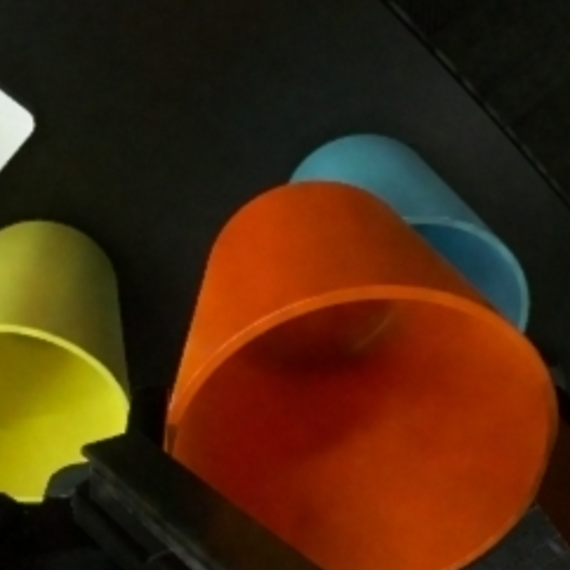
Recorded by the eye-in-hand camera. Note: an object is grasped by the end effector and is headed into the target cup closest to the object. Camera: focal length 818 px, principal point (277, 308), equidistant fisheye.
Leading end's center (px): (312, 278)
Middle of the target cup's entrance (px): (407, 329)
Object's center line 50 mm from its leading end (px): (341, 380)
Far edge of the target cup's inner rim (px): (429, 412)
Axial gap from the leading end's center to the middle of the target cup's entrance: 5.2 mm
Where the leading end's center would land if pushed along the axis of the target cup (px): (310, 267)

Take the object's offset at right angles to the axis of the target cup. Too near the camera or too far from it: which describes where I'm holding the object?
Too near the camera.

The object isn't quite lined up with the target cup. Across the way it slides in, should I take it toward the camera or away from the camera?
away

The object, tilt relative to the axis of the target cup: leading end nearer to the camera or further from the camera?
Further

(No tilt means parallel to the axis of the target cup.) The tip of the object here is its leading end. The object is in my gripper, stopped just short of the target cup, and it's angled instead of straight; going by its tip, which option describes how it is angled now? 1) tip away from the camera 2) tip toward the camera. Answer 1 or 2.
1

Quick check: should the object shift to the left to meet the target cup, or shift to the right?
It should shift to the right.
